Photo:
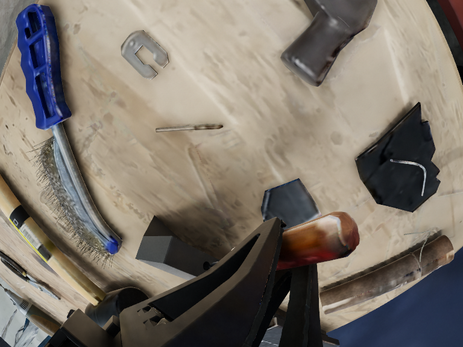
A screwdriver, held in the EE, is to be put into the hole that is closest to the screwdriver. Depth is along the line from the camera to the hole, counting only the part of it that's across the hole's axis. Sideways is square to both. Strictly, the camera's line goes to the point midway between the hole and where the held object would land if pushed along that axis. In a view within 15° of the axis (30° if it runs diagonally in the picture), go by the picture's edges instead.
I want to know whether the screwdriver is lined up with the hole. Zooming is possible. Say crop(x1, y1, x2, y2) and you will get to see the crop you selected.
crop(180, 220, 280, 320)
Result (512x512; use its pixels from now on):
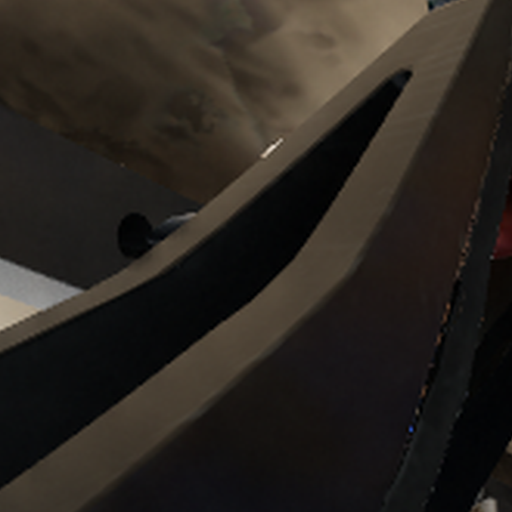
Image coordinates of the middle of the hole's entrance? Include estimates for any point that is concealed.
[135, 236]
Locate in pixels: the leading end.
[150, 237]
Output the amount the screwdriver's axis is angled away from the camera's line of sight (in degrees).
25
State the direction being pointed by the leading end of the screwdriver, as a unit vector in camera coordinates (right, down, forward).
[-0.50, 0.41, 0.76]
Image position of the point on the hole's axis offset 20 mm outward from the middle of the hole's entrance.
[240, 244]
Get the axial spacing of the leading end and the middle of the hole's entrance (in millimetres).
3.0
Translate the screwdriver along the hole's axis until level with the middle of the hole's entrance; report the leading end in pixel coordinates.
[135, 236]
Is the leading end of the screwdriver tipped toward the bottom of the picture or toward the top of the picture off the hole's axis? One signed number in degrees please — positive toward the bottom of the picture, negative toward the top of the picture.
6
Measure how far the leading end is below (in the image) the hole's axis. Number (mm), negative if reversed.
-0.1
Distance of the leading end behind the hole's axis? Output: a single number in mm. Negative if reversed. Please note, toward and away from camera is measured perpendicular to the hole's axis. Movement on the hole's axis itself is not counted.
0.0
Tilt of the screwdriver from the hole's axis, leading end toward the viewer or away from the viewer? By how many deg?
Hard to tell from this view: probably between 4° toward and 26° away. I'd look again from closer, or from another side.
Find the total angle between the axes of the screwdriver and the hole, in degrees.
21
